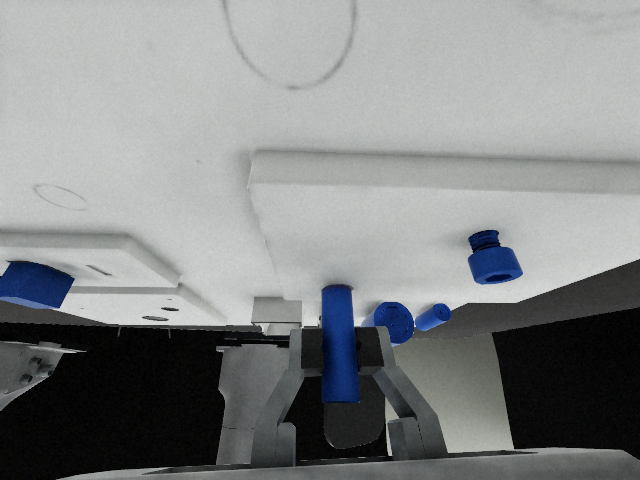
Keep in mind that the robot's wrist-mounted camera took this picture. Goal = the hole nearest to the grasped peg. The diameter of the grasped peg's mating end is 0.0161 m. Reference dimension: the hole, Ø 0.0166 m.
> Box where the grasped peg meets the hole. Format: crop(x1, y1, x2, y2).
crop(210, 240, 410, 440)
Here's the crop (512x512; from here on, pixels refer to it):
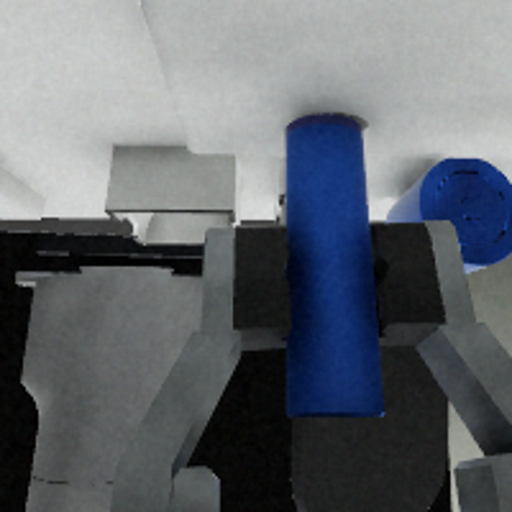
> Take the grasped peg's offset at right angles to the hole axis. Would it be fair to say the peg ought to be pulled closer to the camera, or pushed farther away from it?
pushed
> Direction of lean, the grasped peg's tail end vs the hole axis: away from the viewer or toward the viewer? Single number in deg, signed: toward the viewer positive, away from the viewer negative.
+5
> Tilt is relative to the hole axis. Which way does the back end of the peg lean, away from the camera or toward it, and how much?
Toward the camera, 5 degrees.
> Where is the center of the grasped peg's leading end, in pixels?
(323, 128)
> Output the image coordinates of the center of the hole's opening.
(328, 126)
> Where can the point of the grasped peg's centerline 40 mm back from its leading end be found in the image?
(333, 347)
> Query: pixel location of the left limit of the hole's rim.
(289, 127)
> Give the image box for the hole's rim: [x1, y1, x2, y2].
[289, 113, 367, 138]
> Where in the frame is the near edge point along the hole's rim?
(328, 113)
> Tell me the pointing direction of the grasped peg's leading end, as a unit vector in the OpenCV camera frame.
[-0.01, -0.82, 0.57]
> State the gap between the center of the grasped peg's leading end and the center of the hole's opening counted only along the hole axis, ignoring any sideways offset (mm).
1.6 mm
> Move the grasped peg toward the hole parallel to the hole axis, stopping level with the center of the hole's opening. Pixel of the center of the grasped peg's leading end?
(323, 121)
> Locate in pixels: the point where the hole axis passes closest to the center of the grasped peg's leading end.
(328, 133)
